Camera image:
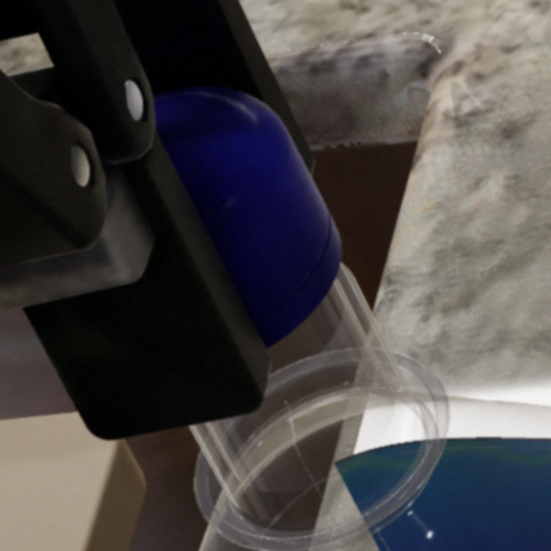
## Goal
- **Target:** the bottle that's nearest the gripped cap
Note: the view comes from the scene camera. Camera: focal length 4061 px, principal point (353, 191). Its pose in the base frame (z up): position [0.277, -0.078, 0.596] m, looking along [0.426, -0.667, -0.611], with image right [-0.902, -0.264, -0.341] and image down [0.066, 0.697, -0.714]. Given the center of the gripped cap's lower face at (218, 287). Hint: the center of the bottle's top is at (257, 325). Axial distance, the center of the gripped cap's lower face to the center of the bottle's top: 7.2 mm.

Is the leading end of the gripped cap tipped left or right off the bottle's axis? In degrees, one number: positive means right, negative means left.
-1
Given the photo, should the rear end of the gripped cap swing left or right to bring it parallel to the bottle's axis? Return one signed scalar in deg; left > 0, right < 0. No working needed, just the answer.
+1
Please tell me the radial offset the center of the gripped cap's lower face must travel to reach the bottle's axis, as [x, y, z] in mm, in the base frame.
[-2.0, -0.8, 0.0]
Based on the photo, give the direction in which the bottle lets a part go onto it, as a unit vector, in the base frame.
[0.00, 0.00, -1.00]
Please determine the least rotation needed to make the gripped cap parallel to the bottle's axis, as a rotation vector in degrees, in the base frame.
[-3, -1, 0]
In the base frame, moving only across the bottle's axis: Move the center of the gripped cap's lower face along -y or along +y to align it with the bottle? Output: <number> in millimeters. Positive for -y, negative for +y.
+0.8
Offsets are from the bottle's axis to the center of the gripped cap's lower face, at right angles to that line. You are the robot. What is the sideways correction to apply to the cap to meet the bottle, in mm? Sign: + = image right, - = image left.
+2.1 mm
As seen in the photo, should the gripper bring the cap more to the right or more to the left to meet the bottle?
It should bring it more to the right.
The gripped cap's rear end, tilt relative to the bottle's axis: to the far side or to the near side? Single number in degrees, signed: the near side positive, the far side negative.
-3
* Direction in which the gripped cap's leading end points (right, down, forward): [0.34, 0.75, 0.57]
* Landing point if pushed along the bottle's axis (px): (240, 331)
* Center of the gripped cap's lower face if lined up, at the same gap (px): (235, 282)
